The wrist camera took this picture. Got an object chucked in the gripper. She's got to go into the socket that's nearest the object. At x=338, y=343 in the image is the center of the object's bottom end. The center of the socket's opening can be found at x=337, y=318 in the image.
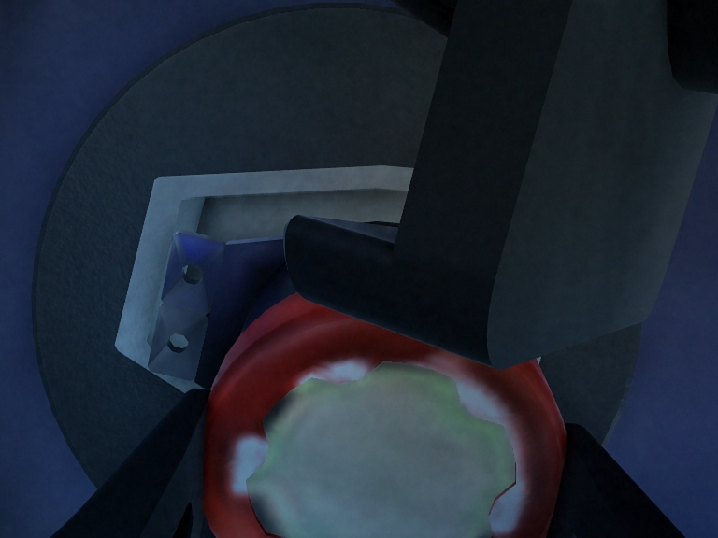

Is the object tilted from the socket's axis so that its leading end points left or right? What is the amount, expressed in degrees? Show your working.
Leading end at x=338, y=343
30 mm back along its center line: x=331, y=433
If it were straight, that would be at x=334, y=389
The difference has a component of 3.3 px left
At about 6.86 px/mm, that's 3.3 / 6.86 = 0.5 mm
Its back end leans asin(0.5 / 30) = 1° that way, so its leading end points right
=> 1 degree right
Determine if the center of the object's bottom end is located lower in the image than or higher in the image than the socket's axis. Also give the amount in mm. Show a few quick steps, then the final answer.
Leading end at x=338, y=343, socket at x=337, y=318
Gap along the axis ≈ 9.2 mm
Pushed straight in, it lands at x=339, y=332
Its miss has a component of 14.3 px down in the image
Scale that way ≈ 5.02 px/mm
Offset = 14.3 / 5.02 = 2.8 mm
=> 2.8 mm lower
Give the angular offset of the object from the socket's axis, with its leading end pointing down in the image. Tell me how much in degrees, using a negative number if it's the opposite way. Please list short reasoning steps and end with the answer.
Leading end at x=338, y=343
30 mm back along its center line: x=331, y=433
If it were straight, that would be at x=334, y=389
The difference has a component of 45.4 px down in the image
At about 6.64 px/mm, that's 45.4 / 6.64 = 6.8 mm
Its back end leans asin(6.8 / 30) = 13° that way, so its leading end points up in the image
=> -13
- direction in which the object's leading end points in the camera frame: [0.01, -0.35, 0.94]
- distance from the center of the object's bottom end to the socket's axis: 2.9 mm
